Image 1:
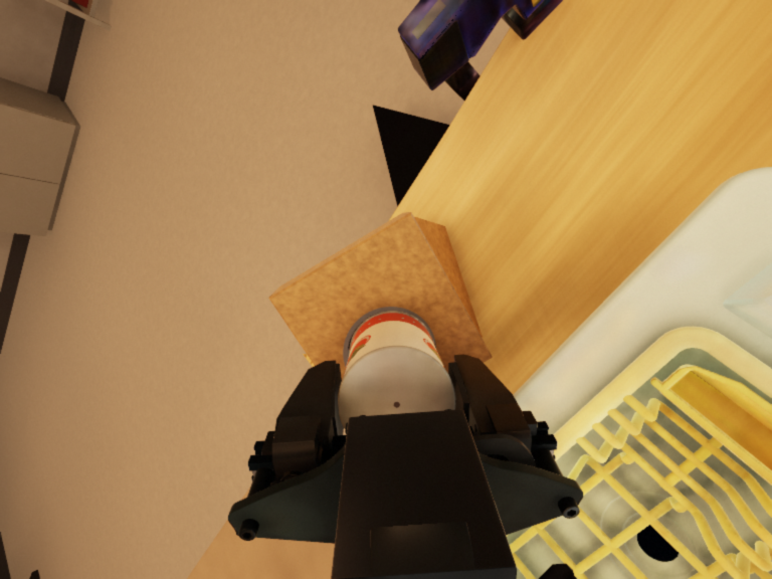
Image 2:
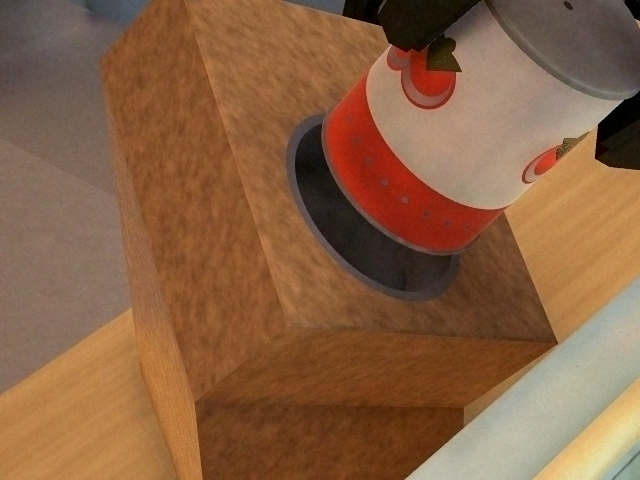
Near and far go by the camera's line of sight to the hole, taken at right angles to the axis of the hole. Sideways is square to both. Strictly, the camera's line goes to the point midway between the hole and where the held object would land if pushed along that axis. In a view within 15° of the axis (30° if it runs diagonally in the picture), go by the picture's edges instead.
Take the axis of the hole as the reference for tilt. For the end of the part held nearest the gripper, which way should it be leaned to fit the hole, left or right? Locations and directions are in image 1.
right
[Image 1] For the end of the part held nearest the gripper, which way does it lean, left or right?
left
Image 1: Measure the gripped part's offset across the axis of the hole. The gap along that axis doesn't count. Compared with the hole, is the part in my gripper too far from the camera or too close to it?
It's too close to the camera.
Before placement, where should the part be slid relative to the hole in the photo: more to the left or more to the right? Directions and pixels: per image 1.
It should be slid more to the left.
